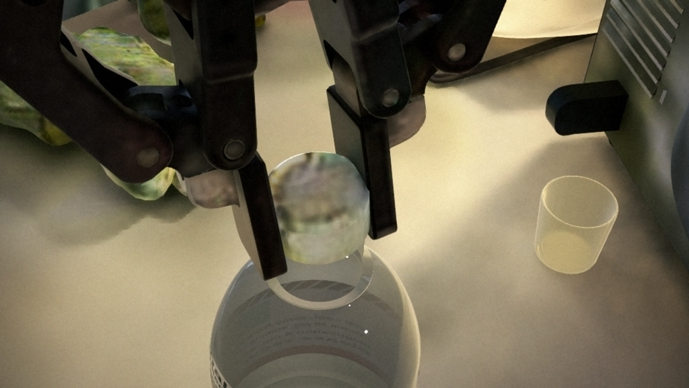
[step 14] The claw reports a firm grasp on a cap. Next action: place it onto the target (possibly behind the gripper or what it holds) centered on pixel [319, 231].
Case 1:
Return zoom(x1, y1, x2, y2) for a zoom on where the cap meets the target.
zoom(240, 160, 410, 330)
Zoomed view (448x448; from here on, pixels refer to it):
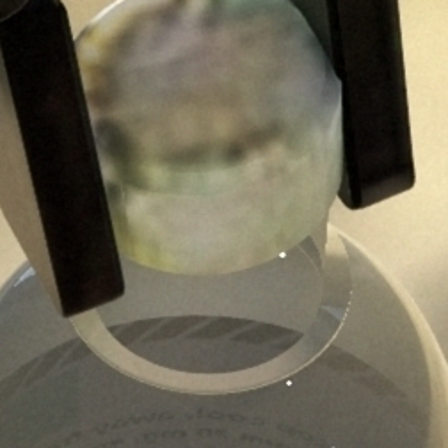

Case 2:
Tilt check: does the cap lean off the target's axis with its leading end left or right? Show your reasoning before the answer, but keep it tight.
Leading end at [206, 163]
10 mm back along its center line: [200, 99]
If it were straight, that would be at [209, 90]
The difference has a component of 8.1 px left
At about 10.4 px/mm, that's 8.1 / 10.4 = 0.8 mm
Its rear end leans asin(0.8 / 10) = 5° that way, so its leading end points right
Answer: right

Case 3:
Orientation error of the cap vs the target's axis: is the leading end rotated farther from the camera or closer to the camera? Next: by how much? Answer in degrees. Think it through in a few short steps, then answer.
If it were straight, the cap would be seen about 44° from end-on
It's seen about 38° from end-on
Its rear end leans 44 - 38 = 6° closer to the camera, so its leading end points farther from the camera
Answer: farther, 6 deg

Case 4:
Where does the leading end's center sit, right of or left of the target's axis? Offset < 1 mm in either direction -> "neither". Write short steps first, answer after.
Leading end at [206, 163], target at [210, 188]
Gap along the axis ≈ 3.8 mm
Pushed straight on, it lands at [206, 189]
Its miss has a component of 4.7 px left
Scale that way ≈ 9.99 px/mm
Offset = 4.7 / 9.99 = 0.5 mm
Answer: neither
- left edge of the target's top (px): [89, 184]
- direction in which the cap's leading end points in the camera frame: [0.04, 0.64, 0.77]
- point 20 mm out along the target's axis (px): [215, 41]
